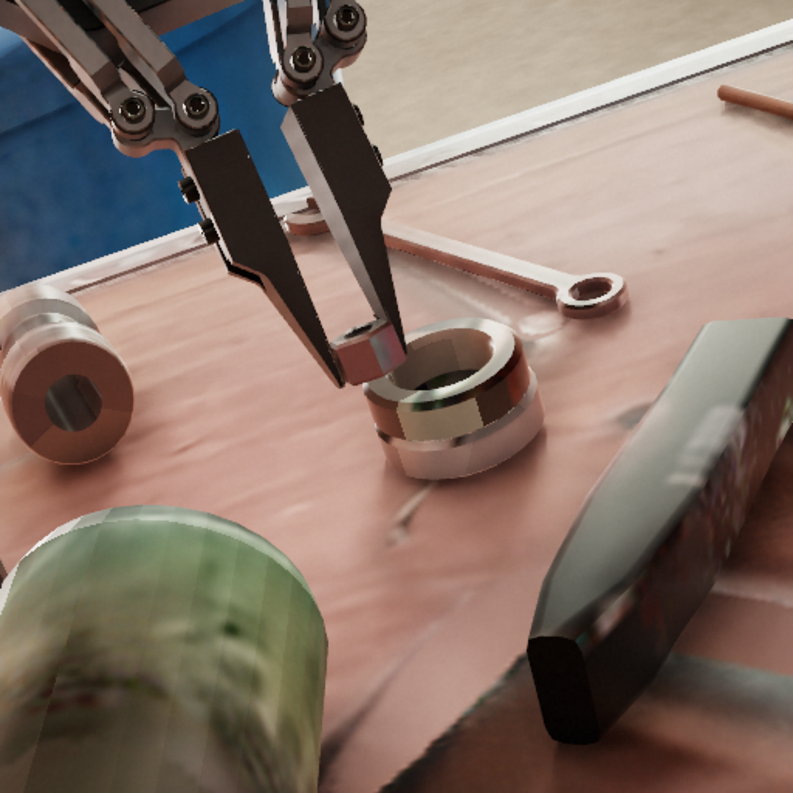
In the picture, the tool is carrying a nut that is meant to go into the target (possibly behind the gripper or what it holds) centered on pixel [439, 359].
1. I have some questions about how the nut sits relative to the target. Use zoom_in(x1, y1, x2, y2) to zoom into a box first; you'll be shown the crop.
zoom_in(230, 200, 570, 540)
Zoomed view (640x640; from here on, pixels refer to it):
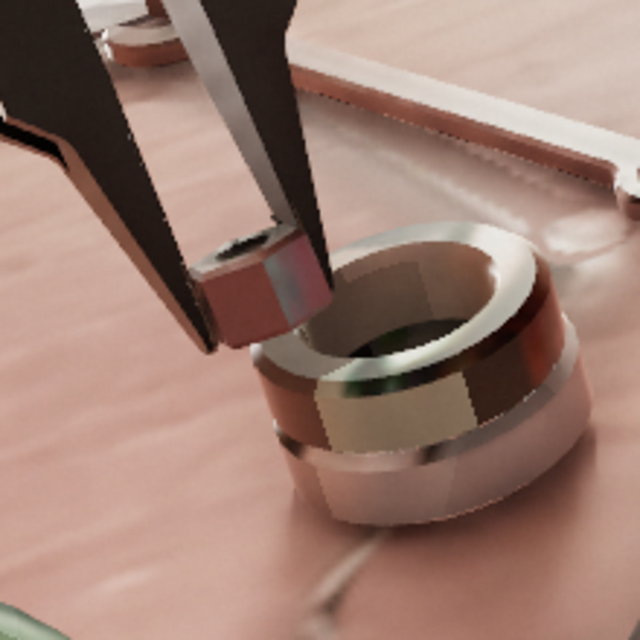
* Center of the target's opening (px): [395, 299]
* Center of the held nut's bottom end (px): [274, 324]
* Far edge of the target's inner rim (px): [379, 252]
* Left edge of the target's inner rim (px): [296, 330]
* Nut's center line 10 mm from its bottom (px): [242, 247]
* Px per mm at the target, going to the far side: 4.0
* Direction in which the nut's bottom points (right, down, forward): [0.38, 0.89, 0.24]
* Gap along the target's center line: 5.4 mm
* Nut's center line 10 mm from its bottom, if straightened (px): [251, 252]
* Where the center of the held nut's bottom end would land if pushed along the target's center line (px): [287, 361]
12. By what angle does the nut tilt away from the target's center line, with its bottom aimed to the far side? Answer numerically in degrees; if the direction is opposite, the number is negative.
-16
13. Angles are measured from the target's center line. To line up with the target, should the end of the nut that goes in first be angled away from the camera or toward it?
away
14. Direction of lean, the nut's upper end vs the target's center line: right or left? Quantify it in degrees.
5 degrees left
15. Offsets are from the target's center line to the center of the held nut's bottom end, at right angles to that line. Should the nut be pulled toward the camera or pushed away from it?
pushed
